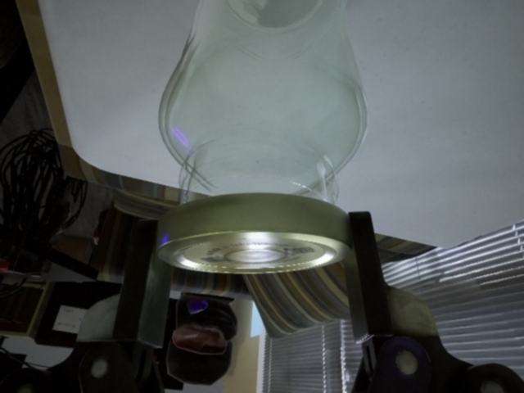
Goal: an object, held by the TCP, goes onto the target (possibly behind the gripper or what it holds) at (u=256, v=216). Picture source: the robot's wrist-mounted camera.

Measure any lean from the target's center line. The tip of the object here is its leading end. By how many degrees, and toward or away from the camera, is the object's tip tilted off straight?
7 degrees, toward the camera.
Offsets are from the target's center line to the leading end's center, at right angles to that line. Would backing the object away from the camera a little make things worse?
No
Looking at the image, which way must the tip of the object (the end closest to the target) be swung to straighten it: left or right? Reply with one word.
right
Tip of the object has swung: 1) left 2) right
1
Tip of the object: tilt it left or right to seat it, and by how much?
Right by 5°
